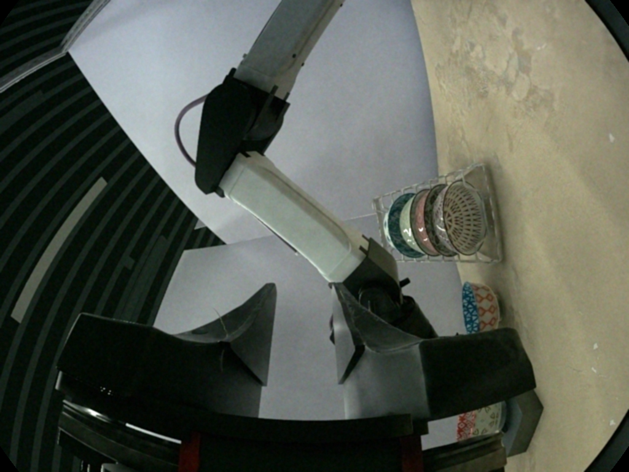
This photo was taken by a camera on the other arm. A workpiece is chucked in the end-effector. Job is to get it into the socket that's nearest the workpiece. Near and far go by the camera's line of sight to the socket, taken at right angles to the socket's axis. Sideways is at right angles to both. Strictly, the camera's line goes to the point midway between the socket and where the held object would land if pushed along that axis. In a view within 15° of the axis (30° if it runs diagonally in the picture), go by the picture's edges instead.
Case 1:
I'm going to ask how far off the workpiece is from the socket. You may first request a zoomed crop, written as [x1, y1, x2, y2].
[440, 360, 540, 460]
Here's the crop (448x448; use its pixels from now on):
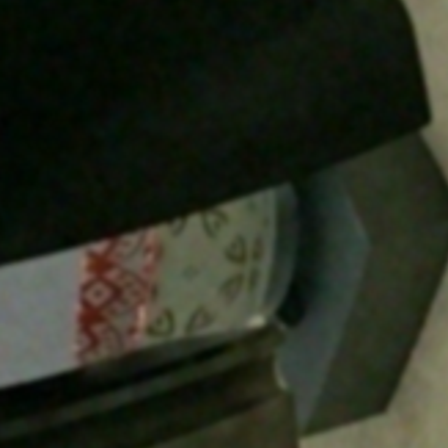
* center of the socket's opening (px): (283, 246)
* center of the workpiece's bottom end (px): (275, 245)
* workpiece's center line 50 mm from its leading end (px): (137, 250)
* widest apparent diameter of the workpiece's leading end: 140 px
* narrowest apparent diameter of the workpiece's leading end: 43 px
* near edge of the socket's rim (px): (311, 238)
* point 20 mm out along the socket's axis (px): (230, 260)
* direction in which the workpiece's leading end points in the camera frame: [0.91, -0.01, -0.41]
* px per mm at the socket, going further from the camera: 0.9
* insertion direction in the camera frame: [0.94, -0.18, -0.30]
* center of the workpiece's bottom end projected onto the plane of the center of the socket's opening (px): (288, 242)
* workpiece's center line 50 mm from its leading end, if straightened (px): (136, 278)
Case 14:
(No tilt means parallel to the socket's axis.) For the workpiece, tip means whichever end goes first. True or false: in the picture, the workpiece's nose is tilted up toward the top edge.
False
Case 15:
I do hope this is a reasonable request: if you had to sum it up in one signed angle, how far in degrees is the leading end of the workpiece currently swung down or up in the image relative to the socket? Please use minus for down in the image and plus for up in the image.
-11°
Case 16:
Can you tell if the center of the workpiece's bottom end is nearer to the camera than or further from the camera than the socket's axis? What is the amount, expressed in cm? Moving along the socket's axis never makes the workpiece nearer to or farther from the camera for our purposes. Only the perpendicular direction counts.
Unclear from this view: probably between 0.90 cm nearer and 0.50 cm further. A closer look or another angle would help.
